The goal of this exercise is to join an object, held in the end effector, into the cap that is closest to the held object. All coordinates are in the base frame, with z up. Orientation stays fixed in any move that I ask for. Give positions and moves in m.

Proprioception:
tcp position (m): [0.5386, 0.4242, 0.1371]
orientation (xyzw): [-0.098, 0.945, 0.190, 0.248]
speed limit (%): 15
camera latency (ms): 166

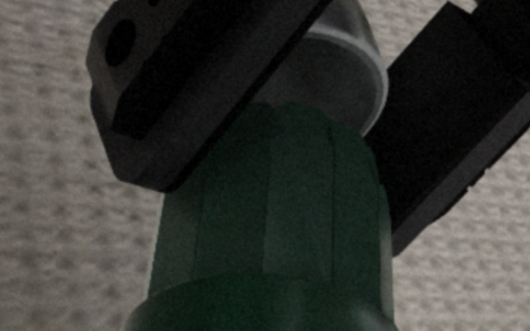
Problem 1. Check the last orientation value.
[-0.098, 0.945, 0.190, 0.248]
